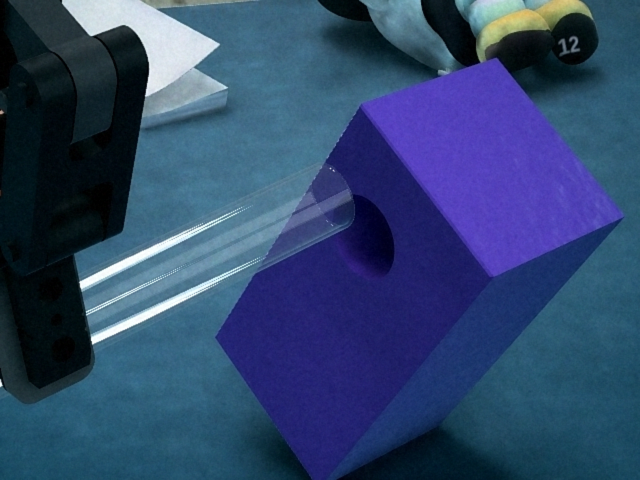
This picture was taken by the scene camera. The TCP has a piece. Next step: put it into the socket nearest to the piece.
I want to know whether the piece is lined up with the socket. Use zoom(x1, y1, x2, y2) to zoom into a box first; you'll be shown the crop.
zoom(90, 0, 480, 390)
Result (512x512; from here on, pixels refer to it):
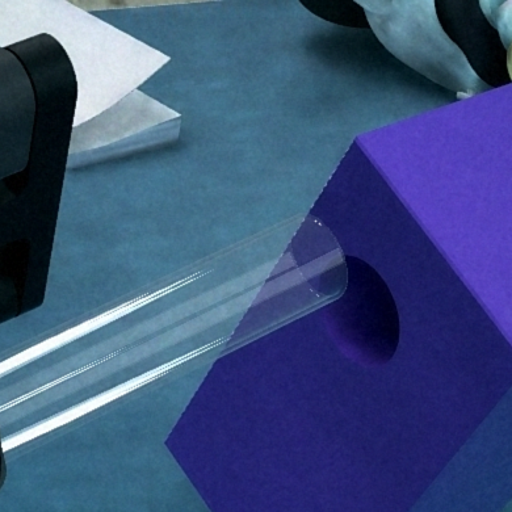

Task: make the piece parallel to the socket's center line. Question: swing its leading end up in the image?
No

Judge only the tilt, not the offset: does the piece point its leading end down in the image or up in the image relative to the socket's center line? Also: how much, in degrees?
4° up

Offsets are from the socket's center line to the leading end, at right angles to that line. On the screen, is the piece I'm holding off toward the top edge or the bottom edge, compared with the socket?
top

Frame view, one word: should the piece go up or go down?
down

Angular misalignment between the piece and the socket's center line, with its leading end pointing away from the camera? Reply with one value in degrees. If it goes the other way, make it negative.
-7

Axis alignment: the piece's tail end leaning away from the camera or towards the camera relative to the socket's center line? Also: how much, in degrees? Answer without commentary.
7° away
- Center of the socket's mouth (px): [358, 311]
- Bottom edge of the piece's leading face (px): [338, 298]
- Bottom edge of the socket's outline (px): [379, 366]
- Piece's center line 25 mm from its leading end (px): [223, 301]
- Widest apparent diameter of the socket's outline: 118 px
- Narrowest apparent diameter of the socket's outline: 73 px
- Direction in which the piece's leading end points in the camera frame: [0.77, -0.38, 0.51]
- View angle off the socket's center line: 51°
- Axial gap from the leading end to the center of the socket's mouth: 0.007 m
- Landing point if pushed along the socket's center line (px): [342, 246]
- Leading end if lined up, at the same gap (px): [333, 321]
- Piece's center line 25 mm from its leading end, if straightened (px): [227, 290]
